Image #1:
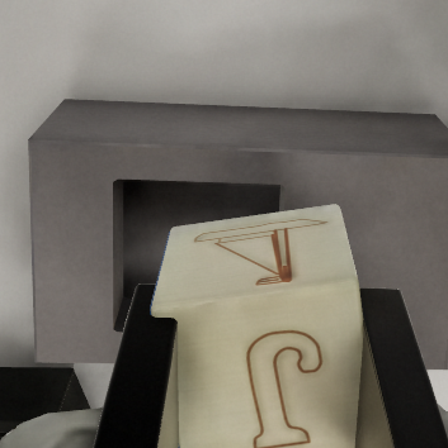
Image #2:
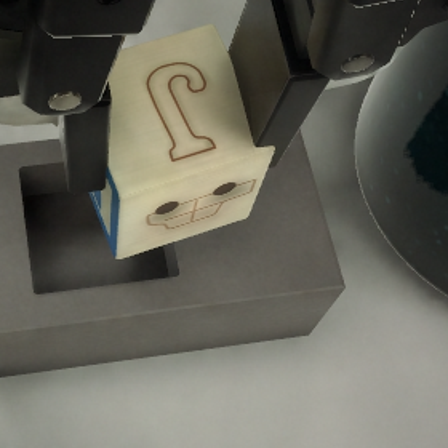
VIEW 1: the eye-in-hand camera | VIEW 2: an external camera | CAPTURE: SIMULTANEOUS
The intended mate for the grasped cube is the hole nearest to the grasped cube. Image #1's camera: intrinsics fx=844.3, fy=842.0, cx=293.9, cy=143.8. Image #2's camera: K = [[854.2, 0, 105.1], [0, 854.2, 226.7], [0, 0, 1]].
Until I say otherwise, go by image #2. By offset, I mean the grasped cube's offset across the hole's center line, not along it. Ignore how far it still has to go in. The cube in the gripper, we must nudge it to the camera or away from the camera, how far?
To the camera, 4.1 mm.
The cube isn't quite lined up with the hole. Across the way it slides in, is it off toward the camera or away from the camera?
away
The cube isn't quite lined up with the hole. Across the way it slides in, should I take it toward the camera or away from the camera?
toward
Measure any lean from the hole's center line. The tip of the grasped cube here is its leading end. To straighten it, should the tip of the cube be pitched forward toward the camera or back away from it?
The tip should be pitched forward toward the camera.
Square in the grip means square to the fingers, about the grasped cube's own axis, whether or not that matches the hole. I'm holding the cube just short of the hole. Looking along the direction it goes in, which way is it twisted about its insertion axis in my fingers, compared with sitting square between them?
Counterclockwise
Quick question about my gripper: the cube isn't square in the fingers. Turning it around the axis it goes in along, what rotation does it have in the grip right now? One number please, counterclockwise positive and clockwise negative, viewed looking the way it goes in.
10°
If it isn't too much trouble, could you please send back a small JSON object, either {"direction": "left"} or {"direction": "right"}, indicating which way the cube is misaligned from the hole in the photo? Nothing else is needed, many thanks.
{"direction": "right"}
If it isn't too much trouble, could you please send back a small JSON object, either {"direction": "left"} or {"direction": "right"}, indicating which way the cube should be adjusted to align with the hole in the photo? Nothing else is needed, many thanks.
{"direction": "left"}
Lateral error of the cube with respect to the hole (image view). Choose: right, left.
Right
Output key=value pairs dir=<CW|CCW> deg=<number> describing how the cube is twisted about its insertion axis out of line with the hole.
dir=CCW deg=11
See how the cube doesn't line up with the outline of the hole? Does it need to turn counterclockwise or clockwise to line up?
clockwise
